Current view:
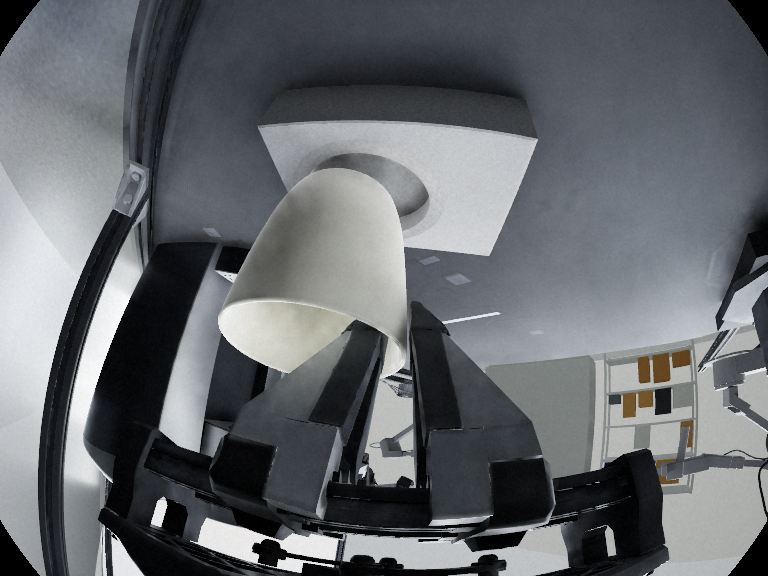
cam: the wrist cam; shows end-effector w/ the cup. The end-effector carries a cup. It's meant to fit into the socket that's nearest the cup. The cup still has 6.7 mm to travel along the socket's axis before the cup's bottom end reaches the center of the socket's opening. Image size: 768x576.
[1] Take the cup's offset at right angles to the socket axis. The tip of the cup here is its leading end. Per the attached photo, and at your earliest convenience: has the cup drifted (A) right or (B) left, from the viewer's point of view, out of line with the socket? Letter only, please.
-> B

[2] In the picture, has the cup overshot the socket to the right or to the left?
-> It has overshot to the left.

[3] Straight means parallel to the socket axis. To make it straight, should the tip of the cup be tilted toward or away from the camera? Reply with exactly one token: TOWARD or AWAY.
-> TOWARD

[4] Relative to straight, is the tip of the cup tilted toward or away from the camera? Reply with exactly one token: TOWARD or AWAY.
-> AWAY

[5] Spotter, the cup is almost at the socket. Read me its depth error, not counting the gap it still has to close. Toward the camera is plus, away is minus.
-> -6 mm

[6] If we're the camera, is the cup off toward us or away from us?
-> away from us
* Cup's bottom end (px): (343, 209)
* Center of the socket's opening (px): (366, 199)
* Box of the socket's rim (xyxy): [306, 153, 429, 233]
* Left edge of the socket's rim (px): (306, 185)
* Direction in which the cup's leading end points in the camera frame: [0.08, -0.82, 0.57]
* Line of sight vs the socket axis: 52 degrees
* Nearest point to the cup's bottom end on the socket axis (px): (364, 208)
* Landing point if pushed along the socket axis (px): (345, 201)
